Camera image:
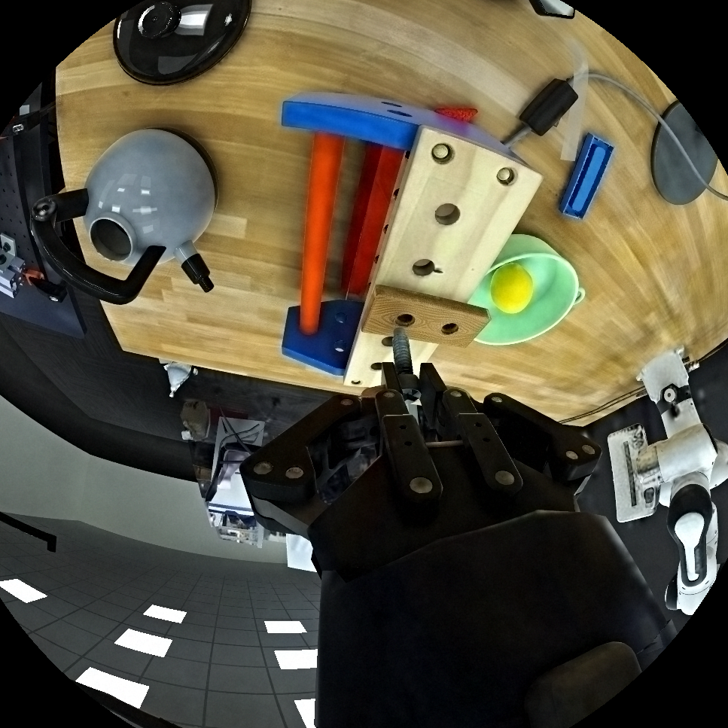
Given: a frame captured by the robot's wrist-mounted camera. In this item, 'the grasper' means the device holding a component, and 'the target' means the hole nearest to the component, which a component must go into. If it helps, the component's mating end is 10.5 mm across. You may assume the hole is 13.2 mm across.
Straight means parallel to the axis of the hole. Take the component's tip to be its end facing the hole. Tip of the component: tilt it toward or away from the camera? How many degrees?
Toward, 6°

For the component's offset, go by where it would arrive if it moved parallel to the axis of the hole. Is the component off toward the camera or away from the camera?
away from the camera

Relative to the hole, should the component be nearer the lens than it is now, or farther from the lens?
Nearer

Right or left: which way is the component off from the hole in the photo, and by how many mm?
Left, 5.0 mm

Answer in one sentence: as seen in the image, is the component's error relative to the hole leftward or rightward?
Its error is leftward.
